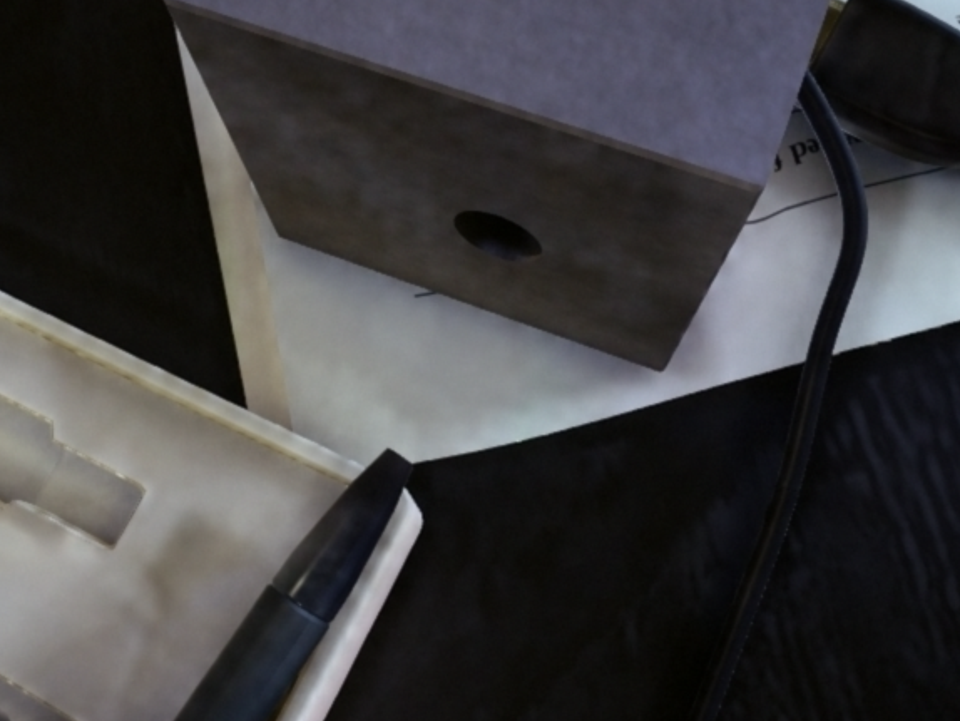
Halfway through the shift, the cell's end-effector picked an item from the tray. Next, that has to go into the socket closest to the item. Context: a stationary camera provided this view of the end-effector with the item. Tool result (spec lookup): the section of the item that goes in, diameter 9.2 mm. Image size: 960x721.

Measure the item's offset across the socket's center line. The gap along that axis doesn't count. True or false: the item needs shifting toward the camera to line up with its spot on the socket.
False
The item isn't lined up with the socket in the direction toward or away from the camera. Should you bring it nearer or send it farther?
Farther
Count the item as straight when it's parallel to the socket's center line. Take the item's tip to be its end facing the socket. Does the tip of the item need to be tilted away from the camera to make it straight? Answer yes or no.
yes
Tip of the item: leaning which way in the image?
Right
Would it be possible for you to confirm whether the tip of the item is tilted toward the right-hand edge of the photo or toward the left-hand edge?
It is tilted toward the right-hand edge.
